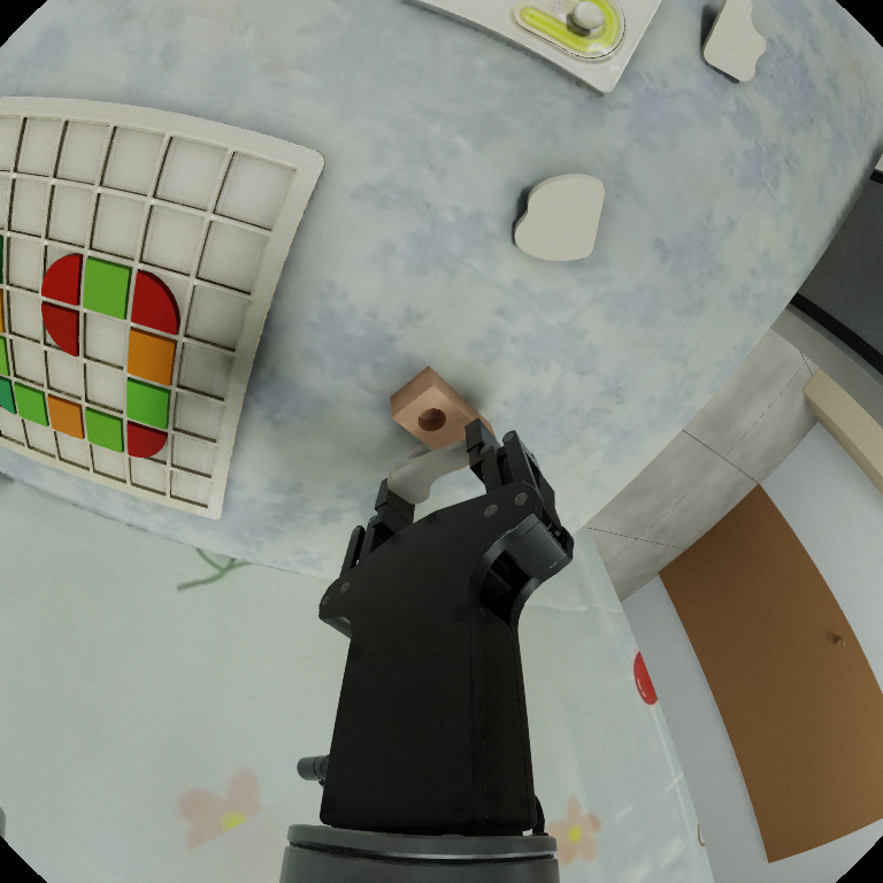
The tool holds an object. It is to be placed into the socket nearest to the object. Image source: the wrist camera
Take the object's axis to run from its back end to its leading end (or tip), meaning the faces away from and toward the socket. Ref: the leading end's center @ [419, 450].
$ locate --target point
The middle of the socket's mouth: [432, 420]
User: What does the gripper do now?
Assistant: Shift the object 8.5 mm to the right and 2.9 mm toward the viewer. Then push it straight in.
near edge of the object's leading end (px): [417, 441]
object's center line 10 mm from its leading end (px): [422, 465]
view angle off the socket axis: 39.0 degrees
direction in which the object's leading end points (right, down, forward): [-0.16, -0.66, 0.73]
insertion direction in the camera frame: [-0.15, -0.65, 0.74]
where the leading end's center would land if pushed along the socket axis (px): [416, 427]
